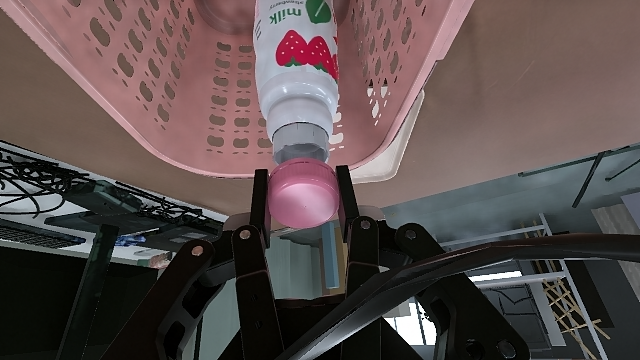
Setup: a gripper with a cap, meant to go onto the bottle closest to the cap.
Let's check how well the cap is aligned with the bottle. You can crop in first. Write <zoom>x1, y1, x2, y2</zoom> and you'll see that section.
<zoom>240, 140, 350, 250</zoom>
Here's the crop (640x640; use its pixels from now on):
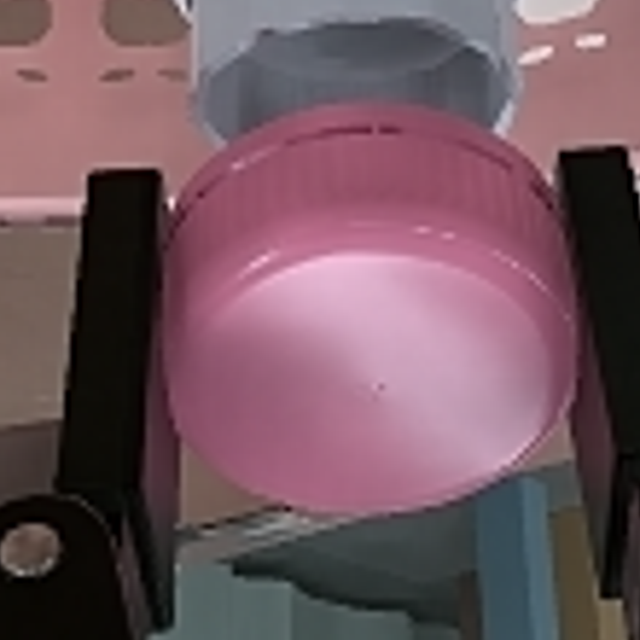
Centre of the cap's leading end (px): [366, 266]
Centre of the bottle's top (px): [357, 108]
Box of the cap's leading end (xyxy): [161, 102, 568, 405]
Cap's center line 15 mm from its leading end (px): [373, 376]
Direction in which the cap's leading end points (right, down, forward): [-0.09, -0.65, 0.75]
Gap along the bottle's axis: 18.2 mm
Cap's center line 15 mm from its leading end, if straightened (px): [373, 410]
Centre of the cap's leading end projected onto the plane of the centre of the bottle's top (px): [359, 107]
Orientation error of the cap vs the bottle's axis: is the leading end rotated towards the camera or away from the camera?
Away
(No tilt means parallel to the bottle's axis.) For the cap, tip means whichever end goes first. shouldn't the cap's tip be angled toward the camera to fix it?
yes
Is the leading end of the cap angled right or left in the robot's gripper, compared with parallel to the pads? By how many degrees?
Right, 0.1°
